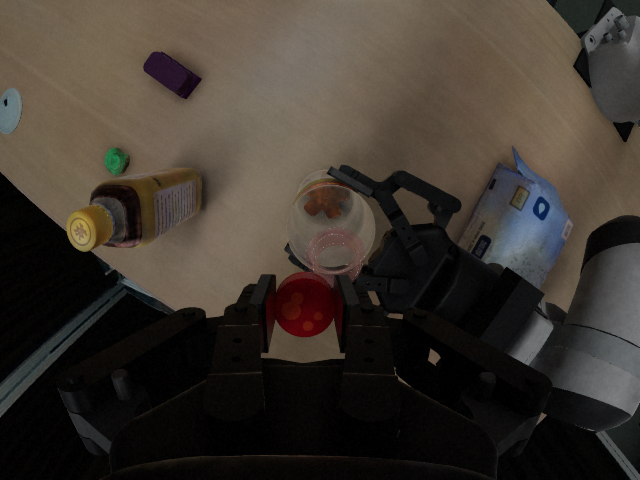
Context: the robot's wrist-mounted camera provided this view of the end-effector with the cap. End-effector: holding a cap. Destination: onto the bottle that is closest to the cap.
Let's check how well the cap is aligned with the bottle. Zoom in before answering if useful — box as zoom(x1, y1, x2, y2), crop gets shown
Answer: zoom(220, 200, 390, 370)
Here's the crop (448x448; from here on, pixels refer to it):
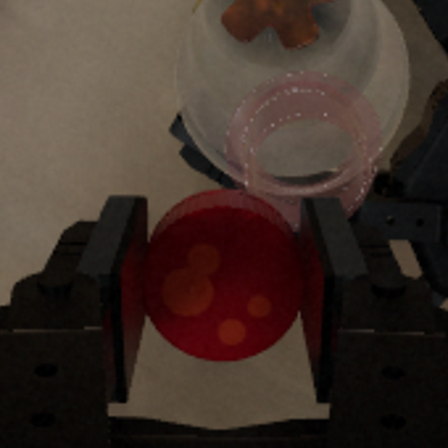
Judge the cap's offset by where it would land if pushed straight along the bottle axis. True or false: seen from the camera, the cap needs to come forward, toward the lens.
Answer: True
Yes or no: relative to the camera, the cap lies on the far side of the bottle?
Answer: Yes
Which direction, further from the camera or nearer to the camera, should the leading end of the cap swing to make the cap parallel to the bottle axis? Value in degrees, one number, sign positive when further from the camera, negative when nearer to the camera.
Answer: -11
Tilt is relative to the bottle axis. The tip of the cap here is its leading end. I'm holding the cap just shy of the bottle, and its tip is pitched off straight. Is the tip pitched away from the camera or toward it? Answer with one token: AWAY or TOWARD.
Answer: AWAY
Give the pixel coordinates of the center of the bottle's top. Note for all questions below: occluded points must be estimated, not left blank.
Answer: [308, 174]
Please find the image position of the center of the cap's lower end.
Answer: [223, 263]
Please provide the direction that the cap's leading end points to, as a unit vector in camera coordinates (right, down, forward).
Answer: [-0.05, -0.09, 0.99]
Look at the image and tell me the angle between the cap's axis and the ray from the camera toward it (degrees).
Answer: 16
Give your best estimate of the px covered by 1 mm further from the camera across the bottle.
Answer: 4.9
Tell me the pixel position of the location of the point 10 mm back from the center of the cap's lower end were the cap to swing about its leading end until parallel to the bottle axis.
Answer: [222, 288]
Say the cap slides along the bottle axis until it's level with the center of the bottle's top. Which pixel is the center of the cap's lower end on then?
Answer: [223, 248]
